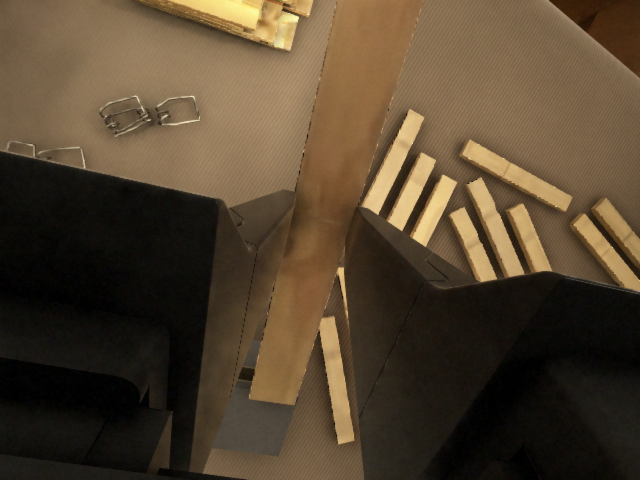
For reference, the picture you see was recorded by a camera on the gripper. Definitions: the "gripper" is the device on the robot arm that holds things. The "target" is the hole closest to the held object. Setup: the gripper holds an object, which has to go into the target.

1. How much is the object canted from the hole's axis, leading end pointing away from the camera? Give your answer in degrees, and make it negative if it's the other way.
-1
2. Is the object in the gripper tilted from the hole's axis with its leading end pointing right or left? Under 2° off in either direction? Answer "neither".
neither
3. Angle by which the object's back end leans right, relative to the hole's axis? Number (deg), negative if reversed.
-1
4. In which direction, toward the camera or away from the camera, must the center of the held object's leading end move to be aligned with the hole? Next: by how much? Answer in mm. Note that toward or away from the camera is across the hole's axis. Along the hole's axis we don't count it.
Away, 12.2 mm
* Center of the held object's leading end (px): (272, 399)
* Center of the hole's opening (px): (255, 375)
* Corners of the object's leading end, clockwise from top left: (249, 393), (294, 400), (294, 405), (248, 399)
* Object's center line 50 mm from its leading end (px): (297, 307)
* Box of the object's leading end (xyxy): [248, 393, 294, 405]
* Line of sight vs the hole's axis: 39°
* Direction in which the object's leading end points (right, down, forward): [-0.24, 0.85, 0.46]
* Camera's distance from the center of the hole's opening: 17.0 cm
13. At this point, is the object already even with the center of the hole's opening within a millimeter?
No
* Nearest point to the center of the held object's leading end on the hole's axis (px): (256, 370)
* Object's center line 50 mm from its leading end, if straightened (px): (298, 308)
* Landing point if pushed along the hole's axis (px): (270, 404)
